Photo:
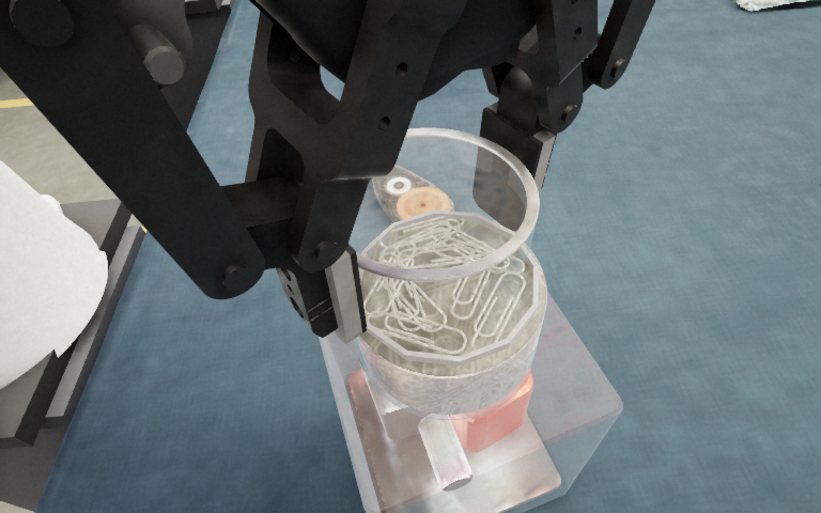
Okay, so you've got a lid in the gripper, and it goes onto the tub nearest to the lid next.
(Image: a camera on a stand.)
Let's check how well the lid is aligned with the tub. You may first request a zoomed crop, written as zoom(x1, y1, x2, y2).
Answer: zoom(250, 70, 620, 440)
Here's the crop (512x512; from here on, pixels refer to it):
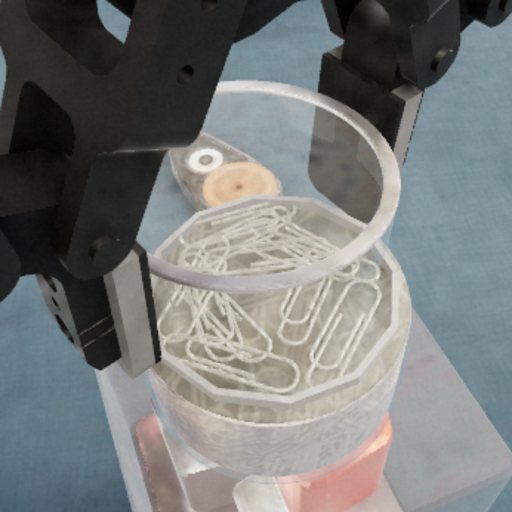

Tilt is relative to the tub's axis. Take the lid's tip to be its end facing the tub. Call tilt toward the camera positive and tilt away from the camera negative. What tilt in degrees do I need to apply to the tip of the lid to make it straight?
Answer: -2°

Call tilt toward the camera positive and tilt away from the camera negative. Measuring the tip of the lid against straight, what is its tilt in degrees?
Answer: +2°
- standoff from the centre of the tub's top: 10.2 mm
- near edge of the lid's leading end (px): (248, 330)

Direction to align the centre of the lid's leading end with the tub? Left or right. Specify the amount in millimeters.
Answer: right, 4.7 mm

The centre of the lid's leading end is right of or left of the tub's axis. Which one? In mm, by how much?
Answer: left, 4.7 mm
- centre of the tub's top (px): (269, 285)

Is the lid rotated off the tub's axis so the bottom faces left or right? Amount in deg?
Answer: left, 3 deg

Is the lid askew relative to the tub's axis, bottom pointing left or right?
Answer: left
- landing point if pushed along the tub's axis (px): (245, 243)

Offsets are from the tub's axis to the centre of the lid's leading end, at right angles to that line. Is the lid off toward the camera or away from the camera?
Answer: away from the camera

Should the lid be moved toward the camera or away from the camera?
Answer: toward the camera
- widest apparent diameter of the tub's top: 259 px
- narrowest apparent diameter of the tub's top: 207 px
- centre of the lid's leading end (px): (242, 211)
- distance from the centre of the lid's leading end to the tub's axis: 13.0 mm
